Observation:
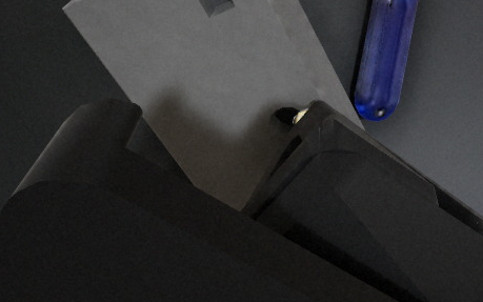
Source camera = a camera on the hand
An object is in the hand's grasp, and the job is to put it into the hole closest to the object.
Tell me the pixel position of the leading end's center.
(310, 120)

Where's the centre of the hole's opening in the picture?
(288, 123)

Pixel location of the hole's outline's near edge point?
(291, 107)

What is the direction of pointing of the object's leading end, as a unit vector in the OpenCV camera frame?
[0.00, -0.61, 0.80]

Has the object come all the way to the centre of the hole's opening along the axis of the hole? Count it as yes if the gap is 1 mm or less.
yes

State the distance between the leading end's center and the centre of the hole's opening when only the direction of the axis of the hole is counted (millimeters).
0.6 mm

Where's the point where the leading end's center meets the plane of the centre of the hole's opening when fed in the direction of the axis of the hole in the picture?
(311, 119)

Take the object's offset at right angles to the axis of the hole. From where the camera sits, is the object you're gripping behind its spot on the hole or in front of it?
In front

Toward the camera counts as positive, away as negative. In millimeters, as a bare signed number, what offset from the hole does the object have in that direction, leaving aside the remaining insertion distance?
2.7
